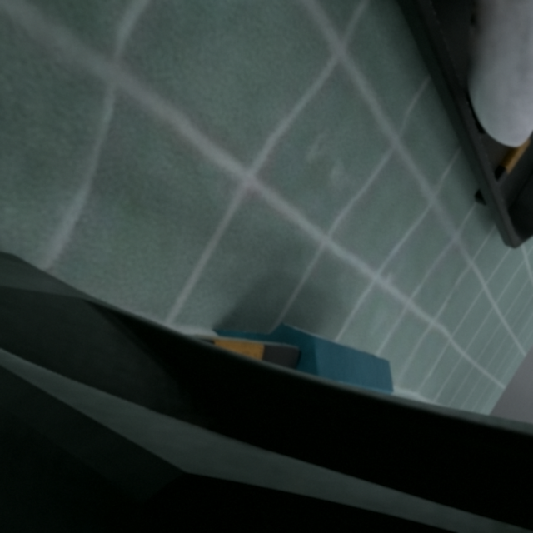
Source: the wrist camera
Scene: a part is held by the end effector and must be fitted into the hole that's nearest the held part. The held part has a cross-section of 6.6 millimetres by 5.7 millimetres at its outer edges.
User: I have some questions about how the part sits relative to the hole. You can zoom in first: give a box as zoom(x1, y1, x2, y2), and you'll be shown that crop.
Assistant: zoom(240, 320, 340, 420)
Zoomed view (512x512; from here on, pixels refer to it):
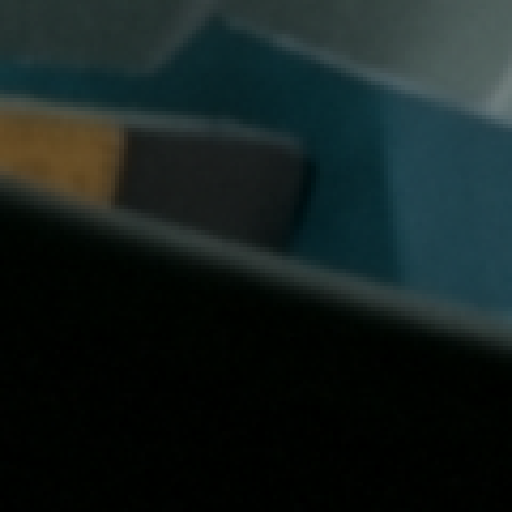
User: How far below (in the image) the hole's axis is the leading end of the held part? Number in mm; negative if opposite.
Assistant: -1.0
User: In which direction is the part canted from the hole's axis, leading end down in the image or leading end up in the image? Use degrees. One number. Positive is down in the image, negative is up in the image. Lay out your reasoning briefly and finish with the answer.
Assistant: Leading end at [247, 198]
10 mm back along its center line: [144, 193]
If it were straight, that would be at [140, 173]
The difference has a component of 18.4 px down in the image
At about 23.42 px/mm, that's 18.4 / 23.42 = 0.8 mm
Its back end leans asin(0.8 / 10) = 5° that way, so its leading end points up in the image
=> -5
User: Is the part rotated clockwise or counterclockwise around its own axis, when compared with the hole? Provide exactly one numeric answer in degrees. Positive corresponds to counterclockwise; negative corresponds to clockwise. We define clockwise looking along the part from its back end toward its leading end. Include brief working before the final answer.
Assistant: Across its leading end, its midline runs from [233, 267] to [260, 129]
Matched to the hole, that would run from [224, 263] to [269, 132]
So it's rolled about 8° counterclockwise
=> 8
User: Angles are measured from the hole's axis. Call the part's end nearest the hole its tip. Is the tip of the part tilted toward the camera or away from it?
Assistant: away
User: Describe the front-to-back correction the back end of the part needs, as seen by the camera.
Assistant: Leaning away from the camera
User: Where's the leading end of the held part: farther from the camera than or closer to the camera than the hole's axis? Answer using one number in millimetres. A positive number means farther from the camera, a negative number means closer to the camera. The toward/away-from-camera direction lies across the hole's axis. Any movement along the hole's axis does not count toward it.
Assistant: -2.5
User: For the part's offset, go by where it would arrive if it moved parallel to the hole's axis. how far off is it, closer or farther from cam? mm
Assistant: closer, 2.5 mm
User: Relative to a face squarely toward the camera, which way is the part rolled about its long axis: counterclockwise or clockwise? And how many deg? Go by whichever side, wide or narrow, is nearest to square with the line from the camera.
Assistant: 10° clockwise
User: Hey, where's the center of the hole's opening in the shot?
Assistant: [229, 216]
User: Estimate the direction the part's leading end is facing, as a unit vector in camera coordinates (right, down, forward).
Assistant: [0.48, 0.16, 0.86]
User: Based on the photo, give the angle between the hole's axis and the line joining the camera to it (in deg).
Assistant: 29
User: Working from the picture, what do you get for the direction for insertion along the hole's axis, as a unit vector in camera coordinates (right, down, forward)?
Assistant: [0.49, 0.24, 0.83]
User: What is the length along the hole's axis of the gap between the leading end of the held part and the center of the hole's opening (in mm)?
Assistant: 3.4
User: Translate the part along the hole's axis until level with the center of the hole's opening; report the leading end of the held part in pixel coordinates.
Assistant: [280, 206]
